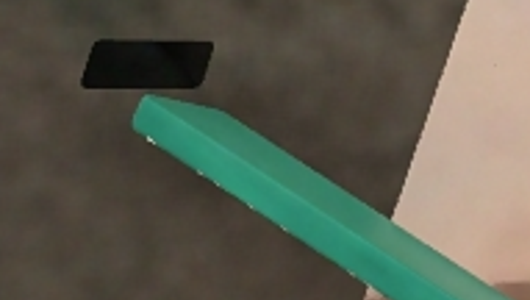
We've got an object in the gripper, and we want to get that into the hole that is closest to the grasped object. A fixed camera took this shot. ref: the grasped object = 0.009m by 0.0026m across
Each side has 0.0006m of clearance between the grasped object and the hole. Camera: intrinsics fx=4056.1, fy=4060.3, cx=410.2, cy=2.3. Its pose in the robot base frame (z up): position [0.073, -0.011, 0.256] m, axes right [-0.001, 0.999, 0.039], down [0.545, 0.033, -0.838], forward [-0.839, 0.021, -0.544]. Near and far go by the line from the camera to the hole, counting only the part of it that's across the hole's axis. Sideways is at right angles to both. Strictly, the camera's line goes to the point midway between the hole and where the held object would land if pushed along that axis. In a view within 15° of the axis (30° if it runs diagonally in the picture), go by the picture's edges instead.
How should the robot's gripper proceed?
Tilt the object's rear end 10° left and 10° to the near side, pivoting on its leading end. Turn it 15° counterclockwise, as seen from its rear end. Move the object 1.3 mm right and 1.3 mm to the near side. Then slide it straight in.
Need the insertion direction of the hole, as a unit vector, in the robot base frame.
[-0.85, -0.53, 0.00]
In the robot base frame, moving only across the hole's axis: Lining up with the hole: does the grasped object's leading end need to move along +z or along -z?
+z
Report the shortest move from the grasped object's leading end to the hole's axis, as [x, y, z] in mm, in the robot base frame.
[-0.2, 0.3, 1.8]
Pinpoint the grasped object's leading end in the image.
(169, 114)
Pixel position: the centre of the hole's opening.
(148, 64)
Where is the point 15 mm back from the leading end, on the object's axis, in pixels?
(321, 214)
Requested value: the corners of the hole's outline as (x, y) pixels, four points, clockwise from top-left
(93, 39), (216, 40), (201, 88), (78, 88)
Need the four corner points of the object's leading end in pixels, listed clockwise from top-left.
(138, 90), (216, 104), (200, 137), (122, 123)
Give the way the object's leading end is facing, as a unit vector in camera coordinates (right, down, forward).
[-0.71, -0.43, 0.55]
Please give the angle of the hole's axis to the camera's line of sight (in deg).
43°
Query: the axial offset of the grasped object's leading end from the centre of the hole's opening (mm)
3.8 mm
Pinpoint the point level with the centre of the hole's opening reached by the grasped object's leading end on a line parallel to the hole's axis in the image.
(143, 87)
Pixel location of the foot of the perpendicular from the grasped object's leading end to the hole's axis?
(174, 91)
